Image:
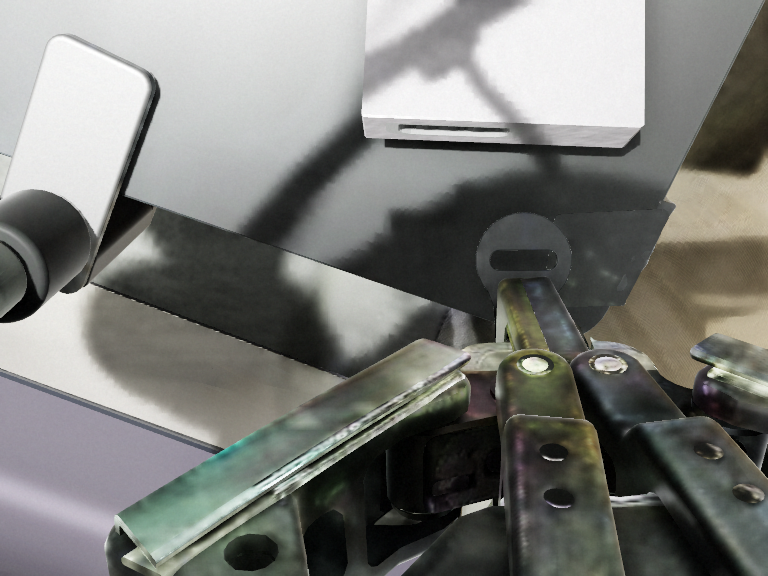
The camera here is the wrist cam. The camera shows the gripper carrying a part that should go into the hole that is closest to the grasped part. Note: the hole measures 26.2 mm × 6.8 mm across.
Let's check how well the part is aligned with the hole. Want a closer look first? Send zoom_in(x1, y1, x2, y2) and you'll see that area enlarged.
zoom_in(280, 0, 740, 460)
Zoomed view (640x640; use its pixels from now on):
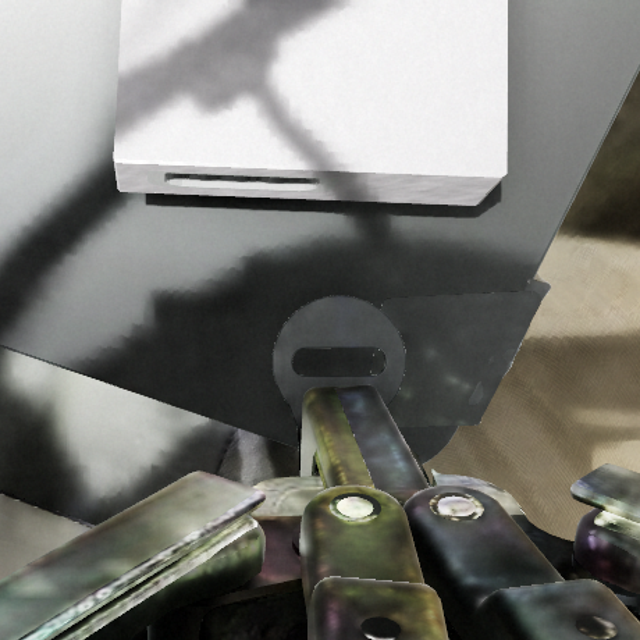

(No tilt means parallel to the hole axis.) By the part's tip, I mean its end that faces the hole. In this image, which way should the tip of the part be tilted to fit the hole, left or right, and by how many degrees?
Right, 2 degrees

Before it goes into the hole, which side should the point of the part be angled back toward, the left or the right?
It should be angled back toward the right.

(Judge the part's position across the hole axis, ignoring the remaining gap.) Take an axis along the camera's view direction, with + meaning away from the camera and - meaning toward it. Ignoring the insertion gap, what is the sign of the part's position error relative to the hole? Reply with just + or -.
-

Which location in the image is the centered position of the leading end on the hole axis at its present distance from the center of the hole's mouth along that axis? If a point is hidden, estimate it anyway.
(237,302)

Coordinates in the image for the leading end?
(338,295)

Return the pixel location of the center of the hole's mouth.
(241,182)

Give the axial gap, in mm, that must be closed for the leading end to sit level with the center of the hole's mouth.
20.8 mm

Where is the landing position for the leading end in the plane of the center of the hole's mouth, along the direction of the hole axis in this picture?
(341,169)

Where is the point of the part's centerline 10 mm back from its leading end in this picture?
(338,357)

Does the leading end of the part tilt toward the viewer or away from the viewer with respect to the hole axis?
Toward

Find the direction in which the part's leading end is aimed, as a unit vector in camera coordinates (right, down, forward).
[0.00, -1.00, 0.00]

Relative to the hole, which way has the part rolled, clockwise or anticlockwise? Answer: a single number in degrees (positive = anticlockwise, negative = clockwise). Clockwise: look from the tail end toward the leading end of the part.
5

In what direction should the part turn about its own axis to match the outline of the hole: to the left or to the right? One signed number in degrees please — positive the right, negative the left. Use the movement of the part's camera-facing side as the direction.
5
